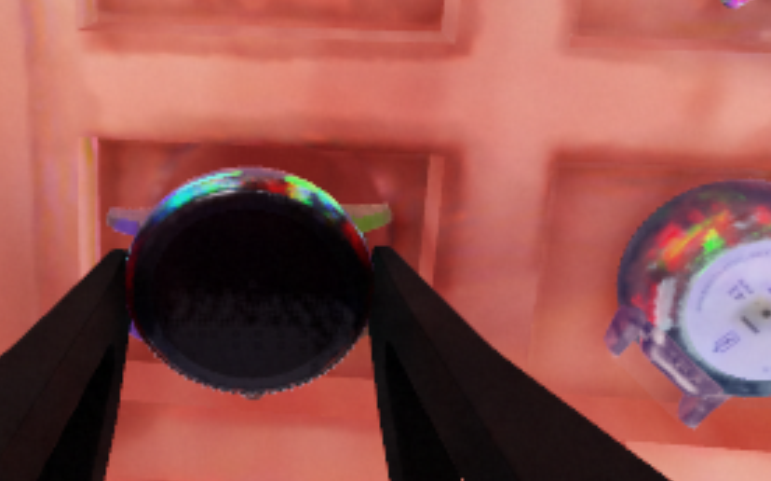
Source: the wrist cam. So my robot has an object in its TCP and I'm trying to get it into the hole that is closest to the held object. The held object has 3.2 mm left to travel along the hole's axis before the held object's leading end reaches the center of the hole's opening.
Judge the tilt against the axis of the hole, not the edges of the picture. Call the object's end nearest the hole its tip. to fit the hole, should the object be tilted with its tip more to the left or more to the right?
right
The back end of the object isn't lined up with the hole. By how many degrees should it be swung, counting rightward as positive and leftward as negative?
-4°
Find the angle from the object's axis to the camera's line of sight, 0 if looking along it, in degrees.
33 degrees
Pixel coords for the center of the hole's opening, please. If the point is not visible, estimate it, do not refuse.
[251, 283]
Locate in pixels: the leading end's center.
[250, 258]
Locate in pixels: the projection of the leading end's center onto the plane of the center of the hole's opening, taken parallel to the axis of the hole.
[251, 250]
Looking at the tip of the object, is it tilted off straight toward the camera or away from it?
Toward
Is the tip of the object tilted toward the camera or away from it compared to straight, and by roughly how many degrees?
Toward the camera, 3°
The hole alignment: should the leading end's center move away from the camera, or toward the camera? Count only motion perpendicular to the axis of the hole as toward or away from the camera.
away
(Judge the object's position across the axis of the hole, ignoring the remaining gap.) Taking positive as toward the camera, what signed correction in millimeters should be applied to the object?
-6.9 mm
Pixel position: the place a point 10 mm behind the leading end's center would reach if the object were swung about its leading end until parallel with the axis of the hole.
[244, 289]
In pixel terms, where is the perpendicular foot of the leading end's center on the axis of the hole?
[249, 293]
